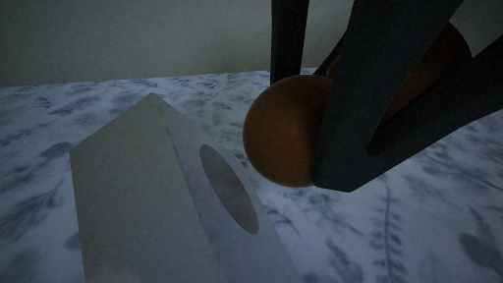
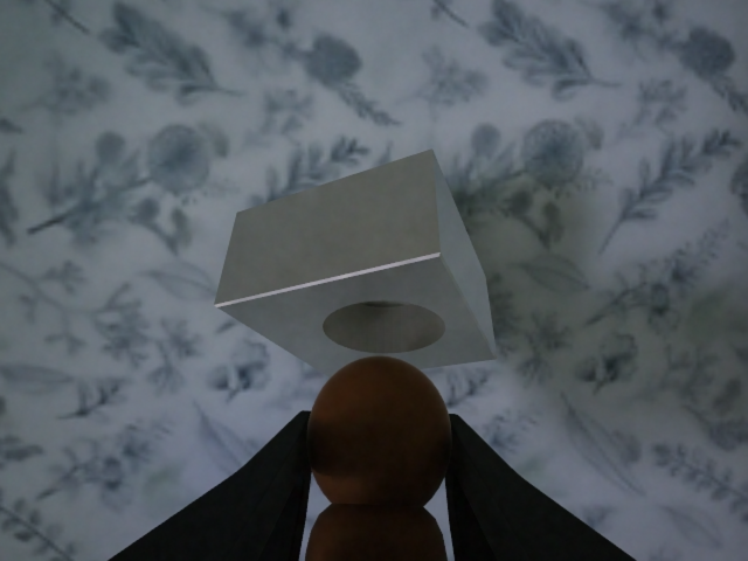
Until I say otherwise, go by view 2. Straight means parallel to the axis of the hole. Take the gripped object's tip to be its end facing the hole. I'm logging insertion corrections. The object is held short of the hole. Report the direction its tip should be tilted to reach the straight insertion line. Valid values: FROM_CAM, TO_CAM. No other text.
FROM_CAM
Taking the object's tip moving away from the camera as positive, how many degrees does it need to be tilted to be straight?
3°
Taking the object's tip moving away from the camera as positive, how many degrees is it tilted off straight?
-3°
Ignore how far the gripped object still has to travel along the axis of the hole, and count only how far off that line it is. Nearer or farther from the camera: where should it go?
farther
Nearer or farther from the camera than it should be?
nearer
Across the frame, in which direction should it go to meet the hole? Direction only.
right
